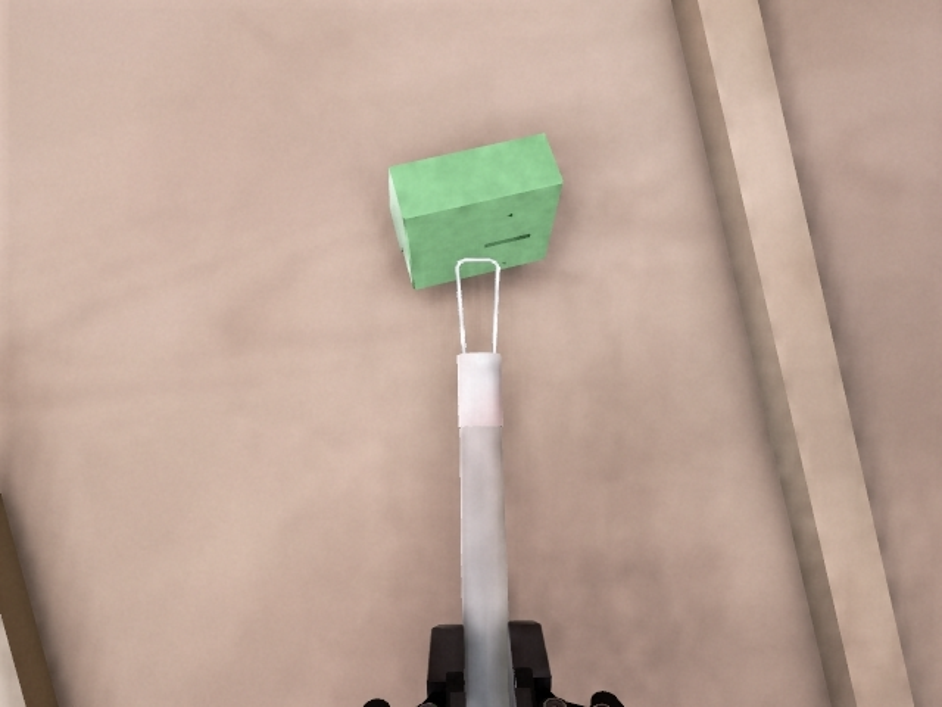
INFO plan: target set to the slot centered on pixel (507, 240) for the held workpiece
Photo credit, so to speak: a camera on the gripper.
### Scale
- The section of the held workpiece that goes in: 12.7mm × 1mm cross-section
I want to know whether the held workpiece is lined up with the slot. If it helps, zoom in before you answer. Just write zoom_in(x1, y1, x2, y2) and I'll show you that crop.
zoom_in(370, 180, 620, 430)
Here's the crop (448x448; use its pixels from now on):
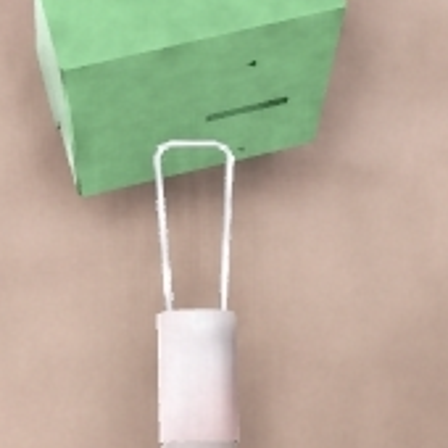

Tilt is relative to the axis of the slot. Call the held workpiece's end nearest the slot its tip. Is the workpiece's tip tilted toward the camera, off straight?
Yes.
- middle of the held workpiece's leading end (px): (193, 140)
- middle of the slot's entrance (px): (247, 109)
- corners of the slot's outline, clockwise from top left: (205, 115), (289, 96), (287, 103), (205, 122)
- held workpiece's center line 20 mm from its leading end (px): (196, 261)
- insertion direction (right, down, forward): [-0.27, -0.90, 0.34]
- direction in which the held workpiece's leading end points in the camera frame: [-0.02, -0.98, 0.20]
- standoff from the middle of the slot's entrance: 2 mm
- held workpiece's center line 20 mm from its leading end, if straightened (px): (227, 250)
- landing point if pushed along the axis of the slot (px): (189, 129)
